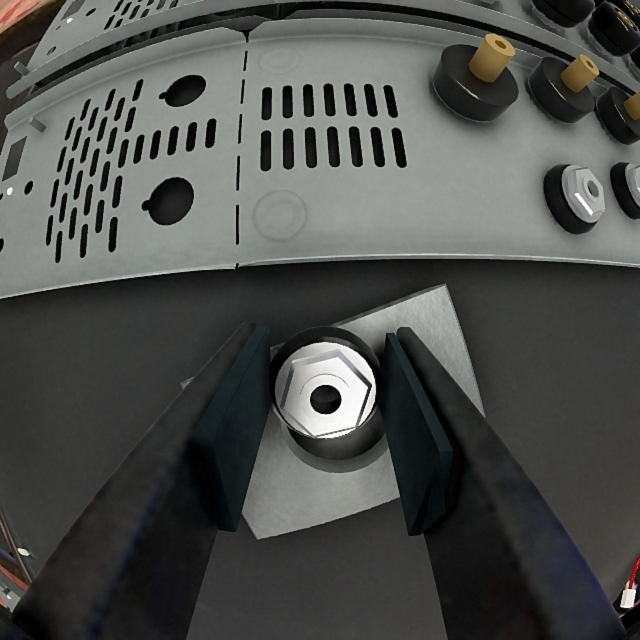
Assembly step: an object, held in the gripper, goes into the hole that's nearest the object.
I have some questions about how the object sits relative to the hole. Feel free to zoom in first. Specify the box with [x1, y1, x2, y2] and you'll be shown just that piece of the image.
[160, 180, 470, 490]
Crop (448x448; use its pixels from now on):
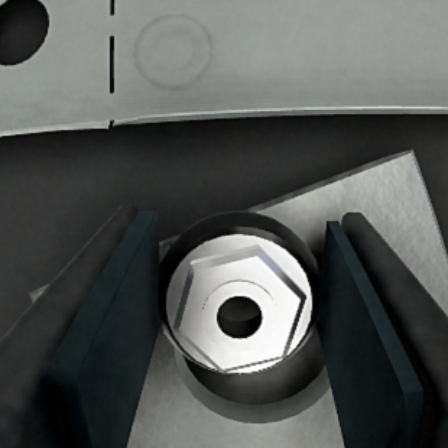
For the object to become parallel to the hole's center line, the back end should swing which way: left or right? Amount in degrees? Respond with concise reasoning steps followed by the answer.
Leading end at (238, 291)
10 mm back along its center line: (239, 307)
If it were straight, that would be at (240, 303)
The difference has a component of 1.7 px left
At about 6.2 px/mm, that's 1.7 / 6.2 = 0.3 mm
Its back end leans asin(0.3 / 10) = 2° that way, so its leading end points right
Final answer: right, 2°
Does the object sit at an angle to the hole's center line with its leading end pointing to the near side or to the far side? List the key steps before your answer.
If it were straight, the object would be seen about 12° from end-on
It's seen about 15° from end-on
Its back end leans 15 - 12 = 3° to the far side, so its leading end points to the near side
Final answer: near side
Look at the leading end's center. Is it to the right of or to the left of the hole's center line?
left
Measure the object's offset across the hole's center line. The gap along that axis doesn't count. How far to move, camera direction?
12.2 mm away from the camera.
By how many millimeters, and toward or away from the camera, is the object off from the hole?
12.2 mm toward the camera.
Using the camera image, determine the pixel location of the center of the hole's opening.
(261, 347)
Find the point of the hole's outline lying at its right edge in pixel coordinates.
(345, 329)
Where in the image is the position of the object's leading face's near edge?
(222, 212)
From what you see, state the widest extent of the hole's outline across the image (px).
172 px
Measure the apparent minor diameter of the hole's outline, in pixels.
160 px
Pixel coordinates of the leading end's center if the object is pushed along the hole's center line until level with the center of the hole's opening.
(238, 289)
